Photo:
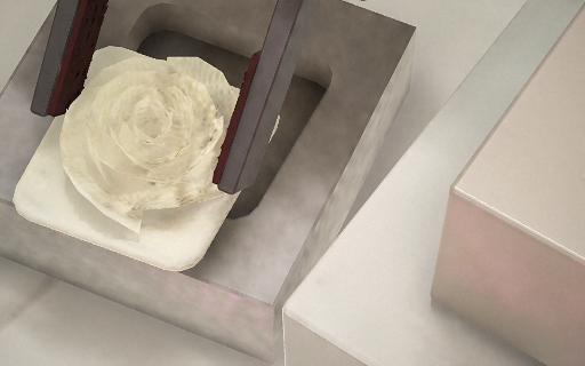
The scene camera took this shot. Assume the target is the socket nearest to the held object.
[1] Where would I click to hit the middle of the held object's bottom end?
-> (147, 161)
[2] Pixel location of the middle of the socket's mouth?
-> (200, 110)
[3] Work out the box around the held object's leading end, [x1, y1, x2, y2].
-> [4, 42, 287, 286]
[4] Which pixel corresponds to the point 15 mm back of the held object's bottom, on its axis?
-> (143, 135)
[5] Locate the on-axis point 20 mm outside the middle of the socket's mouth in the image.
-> (199, 73)
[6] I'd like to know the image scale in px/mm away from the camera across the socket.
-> 2.7
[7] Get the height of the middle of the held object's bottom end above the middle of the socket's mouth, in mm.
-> 16
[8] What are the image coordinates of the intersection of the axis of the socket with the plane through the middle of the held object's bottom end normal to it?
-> (199, 80)
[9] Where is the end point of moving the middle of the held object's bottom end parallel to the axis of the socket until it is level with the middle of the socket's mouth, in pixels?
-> (149, 189)
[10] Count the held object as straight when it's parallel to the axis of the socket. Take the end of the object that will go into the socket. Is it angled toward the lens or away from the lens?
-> Away from the lens
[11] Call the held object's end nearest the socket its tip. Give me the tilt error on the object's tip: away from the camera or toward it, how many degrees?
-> Away from the camera, 2°
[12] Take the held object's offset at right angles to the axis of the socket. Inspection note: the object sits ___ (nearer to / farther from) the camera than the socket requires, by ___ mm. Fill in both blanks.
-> Nearer to, 28 mm
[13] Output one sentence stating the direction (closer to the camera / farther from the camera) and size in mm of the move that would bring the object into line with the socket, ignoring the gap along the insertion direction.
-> Move it 28 mm farther from the camera.
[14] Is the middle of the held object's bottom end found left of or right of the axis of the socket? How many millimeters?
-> 17 mm left
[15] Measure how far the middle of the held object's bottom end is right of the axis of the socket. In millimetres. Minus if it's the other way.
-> -17
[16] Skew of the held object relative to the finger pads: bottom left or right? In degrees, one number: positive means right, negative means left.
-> 0
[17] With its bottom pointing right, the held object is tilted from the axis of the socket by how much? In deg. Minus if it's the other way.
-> +2
